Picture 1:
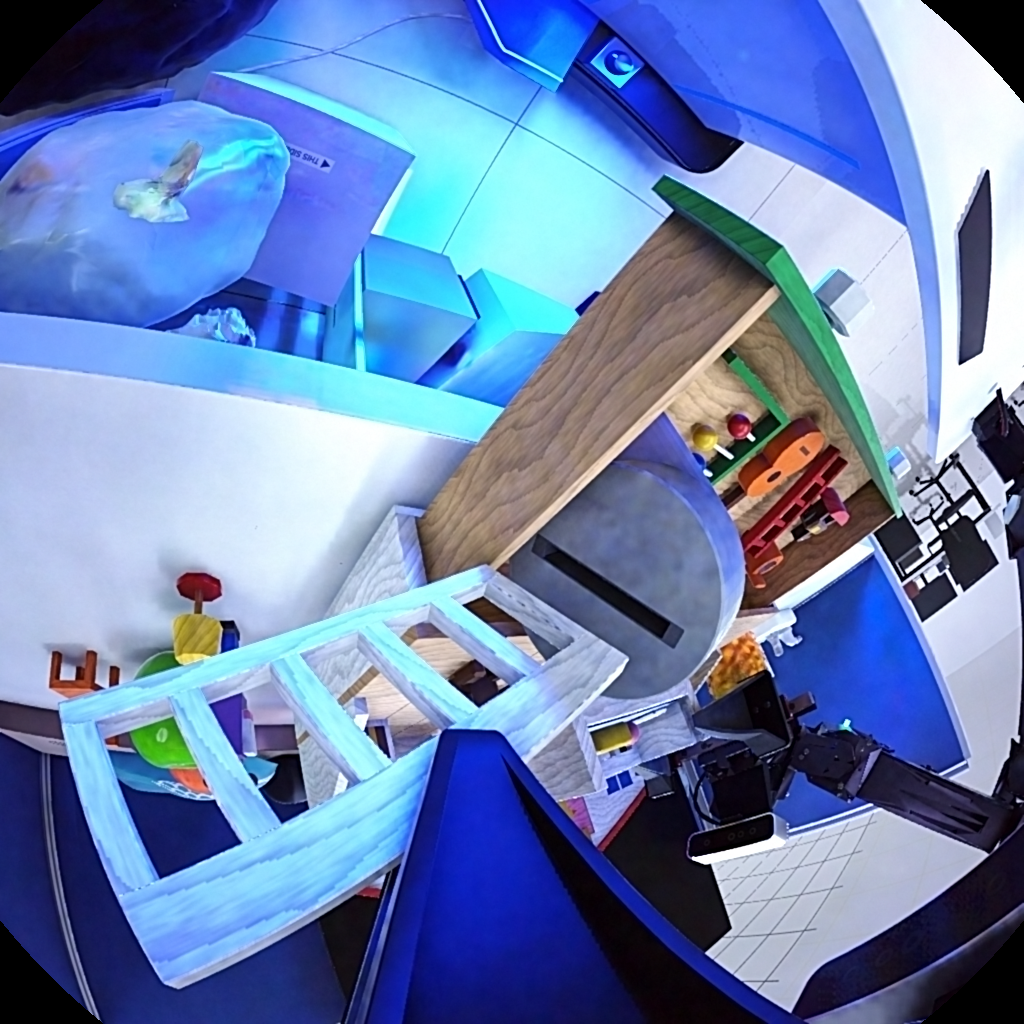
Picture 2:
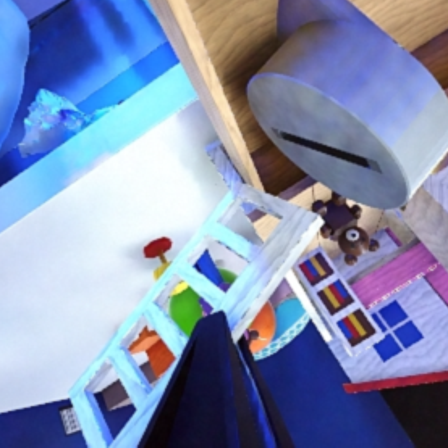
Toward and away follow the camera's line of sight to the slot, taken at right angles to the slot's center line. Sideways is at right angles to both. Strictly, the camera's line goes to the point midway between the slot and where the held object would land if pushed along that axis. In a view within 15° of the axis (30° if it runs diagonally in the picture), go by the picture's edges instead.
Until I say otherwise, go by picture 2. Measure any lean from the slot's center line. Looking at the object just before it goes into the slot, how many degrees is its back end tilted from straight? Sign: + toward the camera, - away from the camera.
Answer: +2.7°
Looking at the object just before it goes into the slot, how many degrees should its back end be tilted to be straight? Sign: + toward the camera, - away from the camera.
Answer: -2.7°
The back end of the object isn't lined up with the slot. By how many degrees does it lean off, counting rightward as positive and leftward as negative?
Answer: +2.8°
